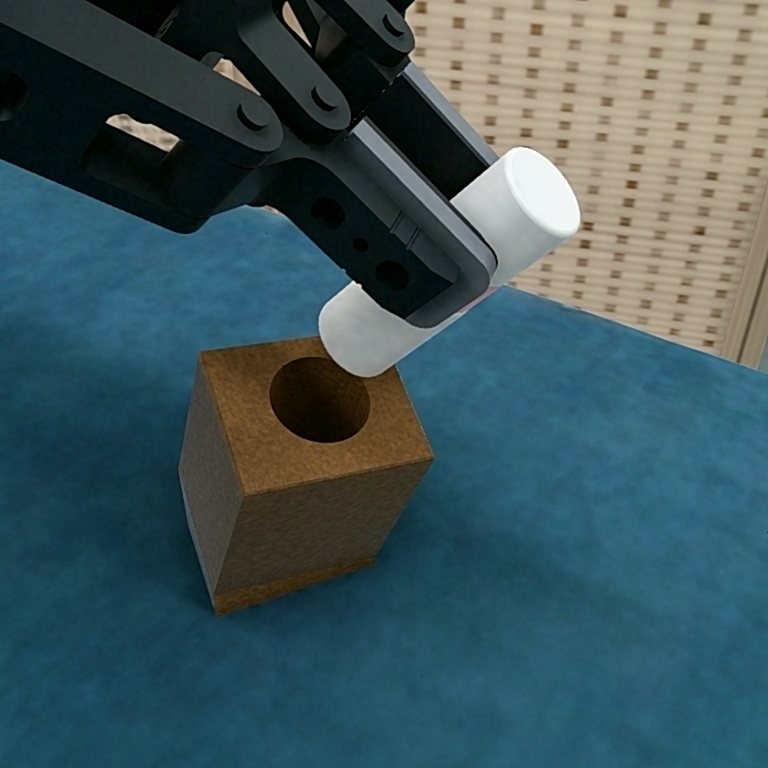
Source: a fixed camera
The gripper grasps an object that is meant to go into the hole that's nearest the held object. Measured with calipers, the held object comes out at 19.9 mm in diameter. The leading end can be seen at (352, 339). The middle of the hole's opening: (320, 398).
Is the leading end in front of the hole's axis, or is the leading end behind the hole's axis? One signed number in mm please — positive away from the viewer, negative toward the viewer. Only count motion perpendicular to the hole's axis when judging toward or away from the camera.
11.4
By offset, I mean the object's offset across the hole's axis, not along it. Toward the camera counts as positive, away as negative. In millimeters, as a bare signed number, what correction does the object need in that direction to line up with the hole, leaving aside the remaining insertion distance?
11.4
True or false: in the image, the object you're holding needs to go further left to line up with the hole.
True
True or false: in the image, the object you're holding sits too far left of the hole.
False
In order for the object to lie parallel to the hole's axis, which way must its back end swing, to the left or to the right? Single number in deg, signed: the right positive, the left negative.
-22.7
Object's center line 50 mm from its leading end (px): (508, 219)
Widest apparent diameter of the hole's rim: 103 px
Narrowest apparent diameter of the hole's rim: 83 px
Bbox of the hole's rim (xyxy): [269, 356, 370, 443]
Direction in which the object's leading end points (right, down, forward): [-0.62, 0.43, 0.66]
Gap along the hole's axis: 10.1 mm
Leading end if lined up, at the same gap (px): (330, 373)
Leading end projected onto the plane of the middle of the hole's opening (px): (342, 364)
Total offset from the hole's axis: 11.6 mm
